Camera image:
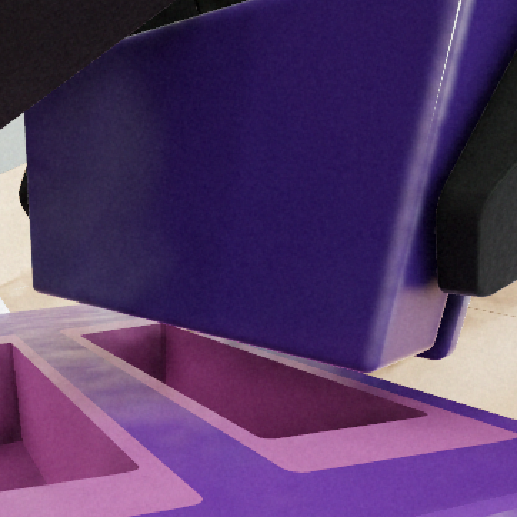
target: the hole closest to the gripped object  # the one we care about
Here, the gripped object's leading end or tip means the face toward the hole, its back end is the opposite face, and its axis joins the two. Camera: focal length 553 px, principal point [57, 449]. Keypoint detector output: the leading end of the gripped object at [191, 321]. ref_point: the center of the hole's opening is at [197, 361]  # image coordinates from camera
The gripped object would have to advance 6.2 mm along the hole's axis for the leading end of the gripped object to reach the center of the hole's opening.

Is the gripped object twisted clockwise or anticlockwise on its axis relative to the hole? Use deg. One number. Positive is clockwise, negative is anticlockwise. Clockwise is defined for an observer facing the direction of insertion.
-20.2

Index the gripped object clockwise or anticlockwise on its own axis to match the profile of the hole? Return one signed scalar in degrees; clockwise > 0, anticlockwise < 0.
20.2

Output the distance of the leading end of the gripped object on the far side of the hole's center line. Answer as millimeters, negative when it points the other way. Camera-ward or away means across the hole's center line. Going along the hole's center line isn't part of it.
-3

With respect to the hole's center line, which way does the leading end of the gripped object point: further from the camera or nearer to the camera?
Further

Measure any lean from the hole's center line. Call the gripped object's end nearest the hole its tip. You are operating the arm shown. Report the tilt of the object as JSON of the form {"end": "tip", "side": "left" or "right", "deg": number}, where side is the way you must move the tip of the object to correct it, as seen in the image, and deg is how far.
{"end": "tip", "side": "right", "deg": 3.3}

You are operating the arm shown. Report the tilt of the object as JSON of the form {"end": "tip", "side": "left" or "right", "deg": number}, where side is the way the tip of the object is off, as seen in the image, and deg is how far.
{"end": "tip", "side": "left", "deg": 3.3}
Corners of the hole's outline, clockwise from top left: [76, 333], [163, 322], [432, 414], [271, 444]
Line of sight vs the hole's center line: 75.8 degrees
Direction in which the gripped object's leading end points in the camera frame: [0.03, 0.89, 0.45]
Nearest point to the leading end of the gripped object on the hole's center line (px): [198, 317]
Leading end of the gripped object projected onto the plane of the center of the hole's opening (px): [190, 366]
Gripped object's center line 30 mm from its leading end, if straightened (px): [196, 52]
